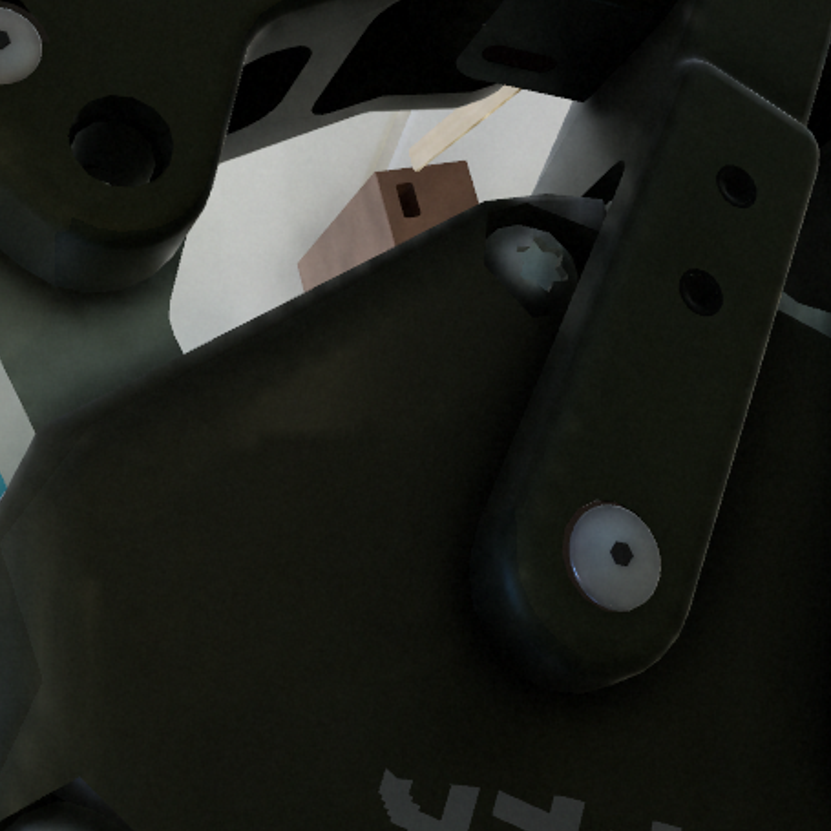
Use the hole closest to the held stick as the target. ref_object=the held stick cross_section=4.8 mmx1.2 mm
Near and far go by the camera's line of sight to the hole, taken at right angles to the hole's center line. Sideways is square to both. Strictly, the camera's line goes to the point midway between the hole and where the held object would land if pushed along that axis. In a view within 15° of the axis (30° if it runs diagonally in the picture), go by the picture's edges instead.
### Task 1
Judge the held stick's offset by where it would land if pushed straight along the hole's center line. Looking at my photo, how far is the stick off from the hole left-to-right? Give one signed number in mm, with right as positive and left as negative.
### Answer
-5 mm
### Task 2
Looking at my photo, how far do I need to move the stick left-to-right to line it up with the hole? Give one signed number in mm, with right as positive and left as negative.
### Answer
+5 mm
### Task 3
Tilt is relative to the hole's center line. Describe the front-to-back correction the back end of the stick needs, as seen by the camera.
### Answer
Leaning away from the camera
